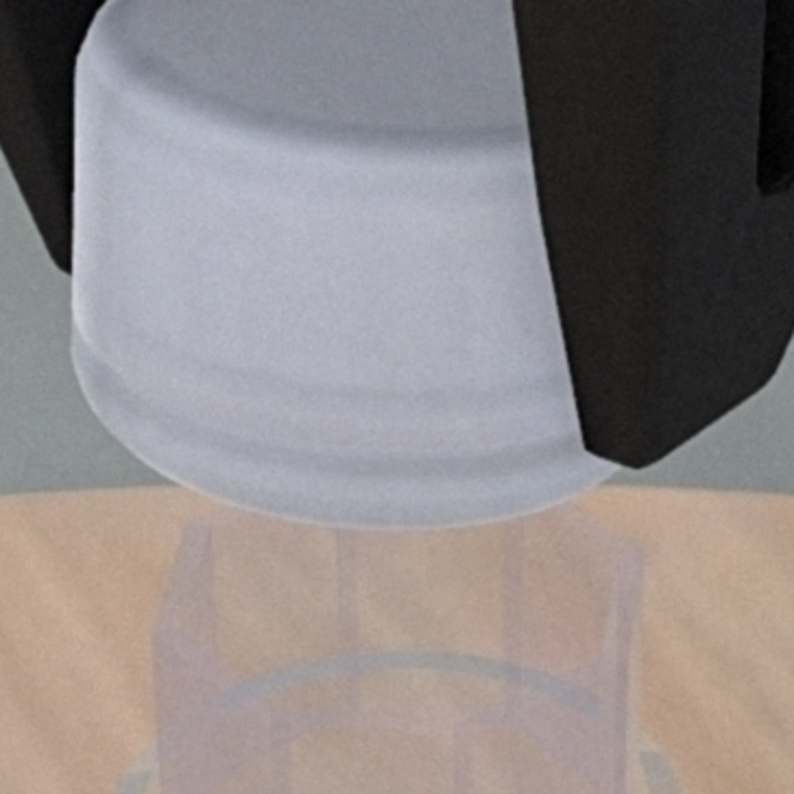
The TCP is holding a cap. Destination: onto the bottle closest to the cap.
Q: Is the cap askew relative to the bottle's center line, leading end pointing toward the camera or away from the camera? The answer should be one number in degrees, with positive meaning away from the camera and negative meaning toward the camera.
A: -5.5

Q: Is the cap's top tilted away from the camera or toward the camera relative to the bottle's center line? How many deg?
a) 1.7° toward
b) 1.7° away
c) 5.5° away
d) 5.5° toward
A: c

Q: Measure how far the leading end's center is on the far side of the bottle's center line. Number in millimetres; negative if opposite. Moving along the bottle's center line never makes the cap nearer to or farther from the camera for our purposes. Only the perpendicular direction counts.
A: 6.8

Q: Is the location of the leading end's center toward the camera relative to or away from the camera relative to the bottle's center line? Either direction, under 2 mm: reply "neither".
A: away

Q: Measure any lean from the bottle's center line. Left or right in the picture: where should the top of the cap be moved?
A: Left

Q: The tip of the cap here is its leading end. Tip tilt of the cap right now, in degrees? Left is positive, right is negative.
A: +4.2°

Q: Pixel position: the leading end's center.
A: x=371, y=404

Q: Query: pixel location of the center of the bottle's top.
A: x=400, y=590

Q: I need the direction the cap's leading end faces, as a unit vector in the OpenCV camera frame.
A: [-0.06, 0.89, 0.45]

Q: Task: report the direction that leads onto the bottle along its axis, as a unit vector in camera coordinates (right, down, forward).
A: [0.01, 0.84, 0.54]

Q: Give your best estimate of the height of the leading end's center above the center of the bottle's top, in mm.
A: 7.6 mm

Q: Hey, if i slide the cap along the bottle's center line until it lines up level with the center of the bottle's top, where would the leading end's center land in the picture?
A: x=373, y=521

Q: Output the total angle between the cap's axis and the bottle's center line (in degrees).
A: 6.9°

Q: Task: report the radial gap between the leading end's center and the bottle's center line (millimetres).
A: 6.9 mm
